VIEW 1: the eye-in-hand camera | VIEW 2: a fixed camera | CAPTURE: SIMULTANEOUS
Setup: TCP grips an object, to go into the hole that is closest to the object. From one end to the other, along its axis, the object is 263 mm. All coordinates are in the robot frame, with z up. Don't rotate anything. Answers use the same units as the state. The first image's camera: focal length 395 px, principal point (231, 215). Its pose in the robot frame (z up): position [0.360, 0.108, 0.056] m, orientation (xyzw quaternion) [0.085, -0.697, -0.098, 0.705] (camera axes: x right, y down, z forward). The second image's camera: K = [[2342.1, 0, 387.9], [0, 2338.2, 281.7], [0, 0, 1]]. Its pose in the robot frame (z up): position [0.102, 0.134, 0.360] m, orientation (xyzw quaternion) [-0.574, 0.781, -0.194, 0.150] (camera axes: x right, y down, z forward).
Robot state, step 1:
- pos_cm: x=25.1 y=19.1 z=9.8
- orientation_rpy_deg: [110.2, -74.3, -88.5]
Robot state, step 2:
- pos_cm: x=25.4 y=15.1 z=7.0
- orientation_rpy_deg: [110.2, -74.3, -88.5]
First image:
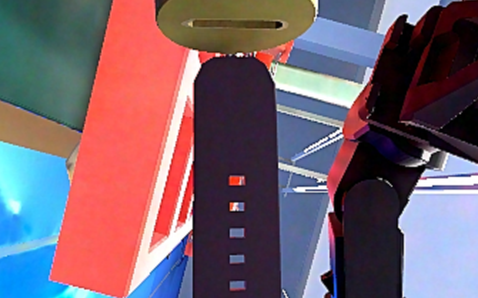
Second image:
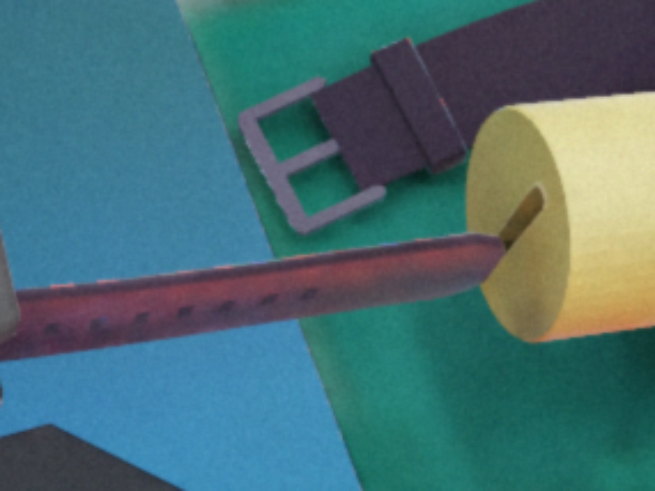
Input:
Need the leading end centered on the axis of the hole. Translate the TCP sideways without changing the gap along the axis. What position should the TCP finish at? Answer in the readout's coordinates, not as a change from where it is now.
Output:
x=26.0 y=15.1 z=7.1
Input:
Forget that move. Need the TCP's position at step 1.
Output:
x=25.1 y=19.1 z=9.8
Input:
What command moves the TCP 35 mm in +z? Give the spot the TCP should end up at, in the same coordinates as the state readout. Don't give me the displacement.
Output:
x=25.4 y=15.1 z=10.5
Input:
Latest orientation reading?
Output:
[110.2, -74.3, -88.5]
